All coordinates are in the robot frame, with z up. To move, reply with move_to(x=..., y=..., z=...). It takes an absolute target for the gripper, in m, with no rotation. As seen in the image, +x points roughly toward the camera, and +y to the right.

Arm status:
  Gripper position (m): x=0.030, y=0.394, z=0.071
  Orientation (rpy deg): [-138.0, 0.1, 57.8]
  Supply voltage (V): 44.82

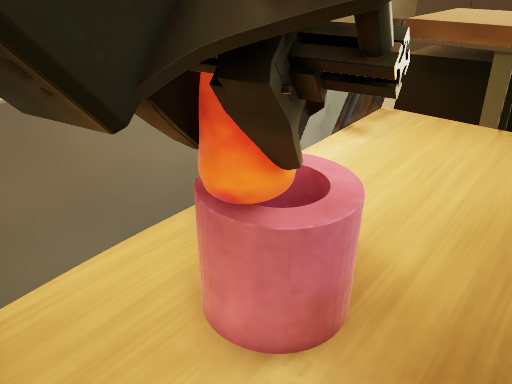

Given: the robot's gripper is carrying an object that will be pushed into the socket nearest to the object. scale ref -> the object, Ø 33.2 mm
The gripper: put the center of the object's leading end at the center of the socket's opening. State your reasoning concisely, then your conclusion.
Now at x=0.030, y=0.394, z=0.071
Move by x=-0.001, y=0.011, z=-0.003
x: 0.030 - 0.001 = 0.029
y: 0.394 + 0.011 = 0.405
z: 0.071 - 0.003 = 0.068
So: move_to(x=0.029, y=0.405, z=0.068)
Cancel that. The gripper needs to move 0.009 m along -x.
move_to(x=0.021, y=0.394, z=0.071)
